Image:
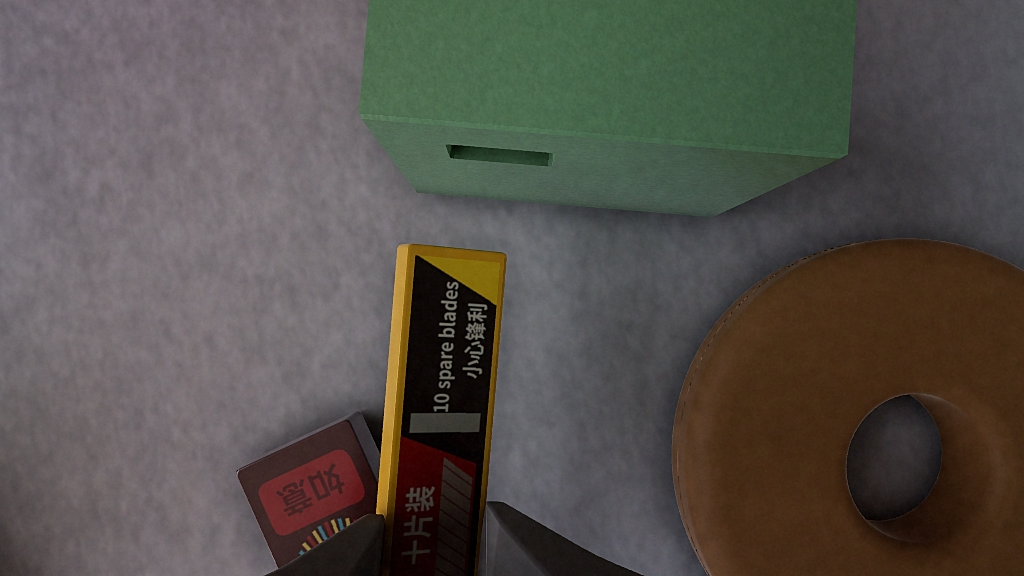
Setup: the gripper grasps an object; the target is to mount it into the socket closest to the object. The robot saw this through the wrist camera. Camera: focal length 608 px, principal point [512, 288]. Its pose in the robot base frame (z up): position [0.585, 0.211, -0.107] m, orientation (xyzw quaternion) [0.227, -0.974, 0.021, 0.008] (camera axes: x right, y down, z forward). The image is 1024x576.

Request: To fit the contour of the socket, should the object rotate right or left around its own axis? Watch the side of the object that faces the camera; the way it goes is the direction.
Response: Left
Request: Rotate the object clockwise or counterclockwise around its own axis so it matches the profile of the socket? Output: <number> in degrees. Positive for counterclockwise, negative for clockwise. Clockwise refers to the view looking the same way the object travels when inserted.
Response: 22
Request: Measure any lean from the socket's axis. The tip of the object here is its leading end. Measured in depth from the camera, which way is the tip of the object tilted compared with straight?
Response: Toward the camera
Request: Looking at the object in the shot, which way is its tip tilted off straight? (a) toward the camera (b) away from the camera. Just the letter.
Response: a
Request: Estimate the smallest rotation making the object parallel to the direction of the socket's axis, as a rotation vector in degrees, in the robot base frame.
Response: [3, 1, 0]
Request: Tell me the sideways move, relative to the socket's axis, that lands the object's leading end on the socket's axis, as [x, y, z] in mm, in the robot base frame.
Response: [-5.6, -2.2, -0.5]
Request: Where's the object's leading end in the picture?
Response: [452, 248]
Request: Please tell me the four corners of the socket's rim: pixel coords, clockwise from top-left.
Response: [445, 144], [556, 153], [551, 166], [450, 158]
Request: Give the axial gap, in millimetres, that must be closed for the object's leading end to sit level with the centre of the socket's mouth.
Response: 14.5 mm
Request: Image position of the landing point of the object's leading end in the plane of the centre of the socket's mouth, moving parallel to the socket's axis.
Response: [460, 151]
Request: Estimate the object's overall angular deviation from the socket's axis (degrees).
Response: 4°
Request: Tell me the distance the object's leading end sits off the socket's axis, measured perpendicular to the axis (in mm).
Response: 6.0 mm
